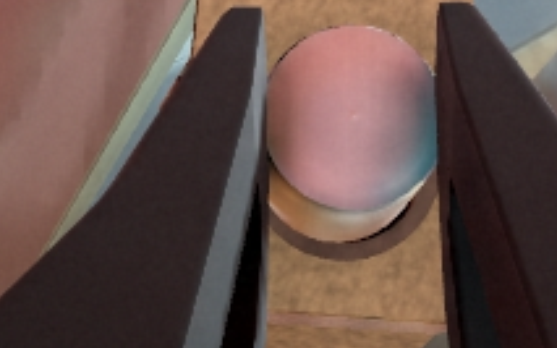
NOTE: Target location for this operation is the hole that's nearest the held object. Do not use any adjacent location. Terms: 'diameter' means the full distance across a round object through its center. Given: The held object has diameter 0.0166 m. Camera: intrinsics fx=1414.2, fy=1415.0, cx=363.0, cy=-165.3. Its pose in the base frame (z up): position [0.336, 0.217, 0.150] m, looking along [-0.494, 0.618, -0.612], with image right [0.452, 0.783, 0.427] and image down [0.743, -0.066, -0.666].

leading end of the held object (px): (337, 158)
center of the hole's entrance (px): (344, 158)
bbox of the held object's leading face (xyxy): [255, 77, 418, 242]
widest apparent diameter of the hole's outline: 167 px
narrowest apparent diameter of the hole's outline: 162 px
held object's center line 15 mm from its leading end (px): (348, 130)
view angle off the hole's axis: 9°
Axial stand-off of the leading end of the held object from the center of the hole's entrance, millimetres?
Can't tell exactly from nearly end-on: roughly 12 to 30 mm. A side view would help.
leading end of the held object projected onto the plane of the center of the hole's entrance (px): (331, 181)
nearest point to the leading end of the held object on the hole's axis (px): (351, 132)
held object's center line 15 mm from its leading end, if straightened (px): (343, 134)
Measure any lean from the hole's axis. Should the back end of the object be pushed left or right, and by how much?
Left, 2°
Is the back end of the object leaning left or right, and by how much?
Right, 2°
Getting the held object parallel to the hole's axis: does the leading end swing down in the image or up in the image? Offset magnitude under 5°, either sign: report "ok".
ok
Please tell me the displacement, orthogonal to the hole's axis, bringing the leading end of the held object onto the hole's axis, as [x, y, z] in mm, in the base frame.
[-1.6, 1.9, 1.6]
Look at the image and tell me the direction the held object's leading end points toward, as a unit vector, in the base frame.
[-0.21, 0.48, -0.85]
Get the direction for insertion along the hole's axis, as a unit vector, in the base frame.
[-0.22, 0.51, -0.83]
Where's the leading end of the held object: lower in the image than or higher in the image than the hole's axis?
lower
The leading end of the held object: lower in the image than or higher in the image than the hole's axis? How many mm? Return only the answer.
lower, 3 mm
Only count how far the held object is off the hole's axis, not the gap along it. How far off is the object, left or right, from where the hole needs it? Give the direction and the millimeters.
1 mm left
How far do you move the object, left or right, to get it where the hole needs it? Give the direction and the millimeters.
1 mm right
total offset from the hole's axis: 3 mm
